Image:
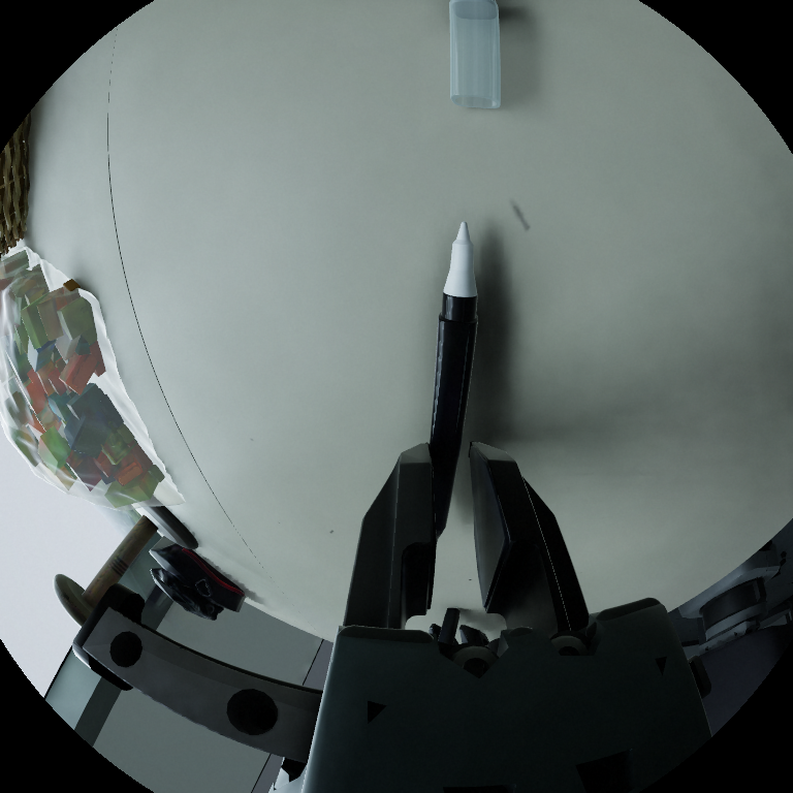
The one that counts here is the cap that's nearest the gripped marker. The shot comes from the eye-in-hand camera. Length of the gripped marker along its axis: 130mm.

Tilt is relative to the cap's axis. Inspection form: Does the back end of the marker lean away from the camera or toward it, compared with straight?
The back end leans 4° toward the camera.
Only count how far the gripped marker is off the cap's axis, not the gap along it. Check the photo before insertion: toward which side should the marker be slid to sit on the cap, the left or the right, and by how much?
The right, 1.5 mm
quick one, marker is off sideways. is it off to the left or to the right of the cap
to the left
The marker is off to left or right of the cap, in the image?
Left
